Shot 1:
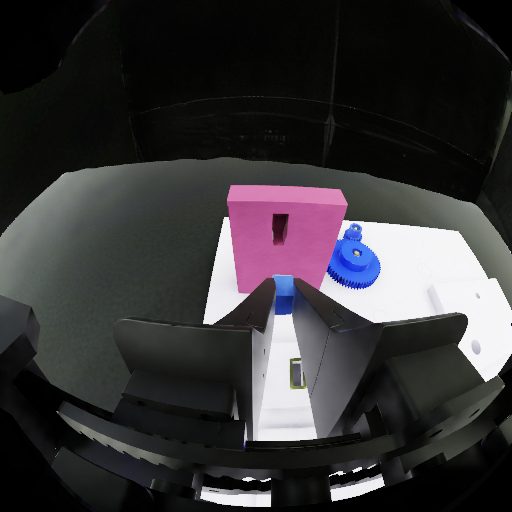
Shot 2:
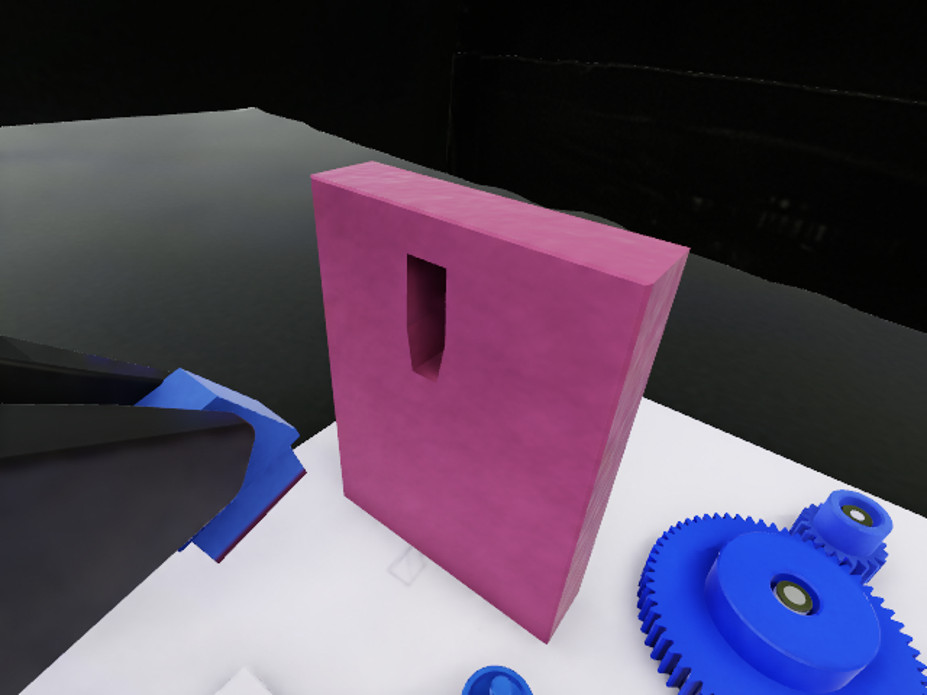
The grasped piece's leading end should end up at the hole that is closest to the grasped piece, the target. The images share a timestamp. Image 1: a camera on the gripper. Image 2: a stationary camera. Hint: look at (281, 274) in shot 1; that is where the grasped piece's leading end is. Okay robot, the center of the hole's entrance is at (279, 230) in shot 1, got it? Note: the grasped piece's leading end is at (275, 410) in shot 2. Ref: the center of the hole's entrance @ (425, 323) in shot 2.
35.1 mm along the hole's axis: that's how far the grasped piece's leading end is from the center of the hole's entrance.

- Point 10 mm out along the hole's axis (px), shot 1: (280, 241)
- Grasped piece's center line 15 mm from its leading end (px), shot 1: (282, 301)
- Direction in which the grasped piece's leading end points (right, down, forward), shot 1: [0.02, -0.90, 0.44]
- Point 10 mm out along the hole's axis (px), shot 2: (390, 343)
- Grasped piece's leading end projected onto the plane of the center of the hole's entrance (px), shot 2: (424, 323)
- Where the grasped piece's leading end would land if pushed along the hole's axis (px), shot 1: (279, 230)
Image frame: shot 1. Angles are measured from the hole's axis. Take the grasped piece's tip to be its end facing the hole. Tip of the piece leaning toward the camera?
Yes
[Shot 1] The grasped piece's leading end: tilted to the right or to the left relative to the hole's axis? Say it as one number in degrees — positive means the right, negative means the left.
1
